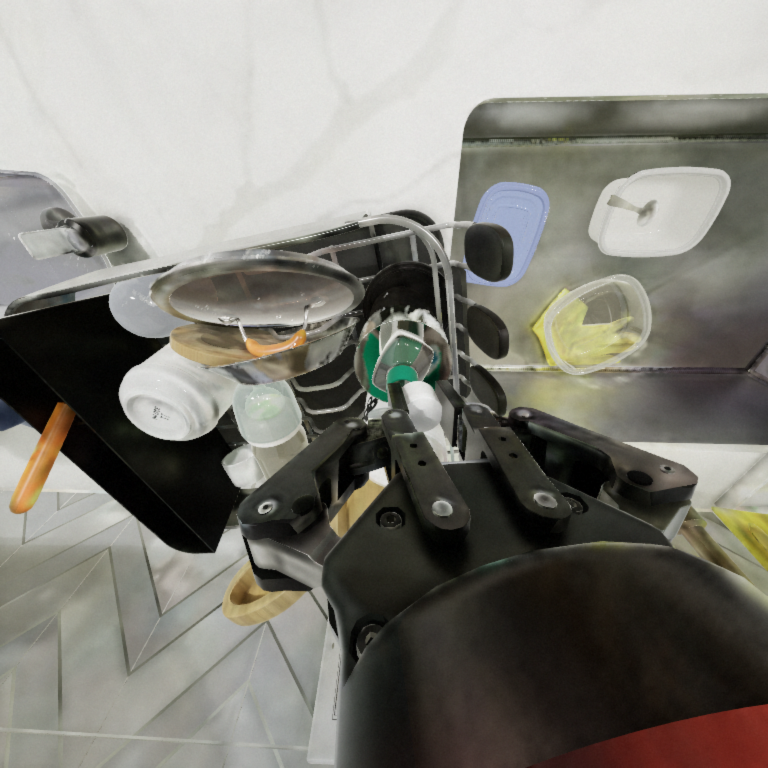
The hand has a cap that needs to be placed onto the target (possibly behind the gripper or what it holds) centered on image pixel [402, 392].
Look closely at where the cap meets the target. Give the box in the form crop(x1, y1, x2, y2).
crop(350, 340, 470, 460)
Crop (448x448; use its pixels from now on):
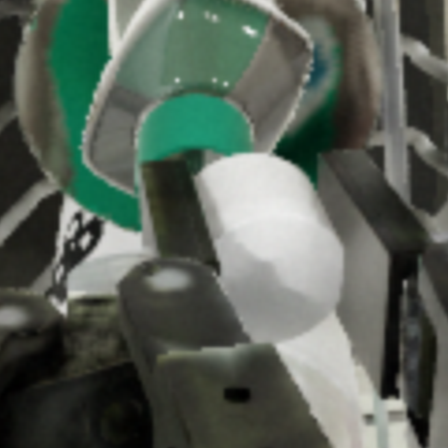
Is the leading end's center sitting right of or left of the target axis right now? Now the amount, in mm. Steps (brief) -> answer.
Leading end at (245, 218), target at (196, 196)
Gap along the axis ≈ 6.5 mm
Pushed straight on, it lands at (243, 194)
Its miss has a component of 47.0 px right
Scale that way ≈ 6.16 px/mm
Offset = 47.0 / 6.16 = 7.6 mm
So: right, 7.6 mm
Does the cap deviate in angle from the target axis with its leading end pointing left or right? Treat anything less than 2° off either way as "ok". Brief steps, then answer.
Leading end at (245, 218)
10 mm back along its center line: (258, 252)
If it were straight, that would be at (248, 258)
The difference has a component of 10.3 px right
At about 6.71 px/mm, that's 10.3 / 6.71 = 1.5 mm
Its rear end leans asin(1.5 / 10) = 9° that way, so its leading end points left
So: left
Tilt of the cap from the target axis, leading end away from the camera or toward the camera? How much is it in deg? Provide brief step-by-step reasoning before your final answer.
Leading end at (245, 218)
10 mm back along its center line: (258, 252)
If it were straight, that would be at (248, 258)
The difference has a component of 4.8 px toward the camera
At about 5.19 px/mm, that's 4.8 / 5.19 = 0.9 mm
Its rear end leans asin(0.9 / 10) = 5° that way, so its leading end points away from the camera
So: away, 5°
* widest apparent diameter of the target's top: 124 px
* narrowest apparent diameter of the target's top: 99 px
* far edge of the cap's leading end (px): (248, 279)
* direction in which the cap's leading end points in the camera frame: [-0.10, -0.47, 0.88]
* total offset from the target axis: 7.6 mm
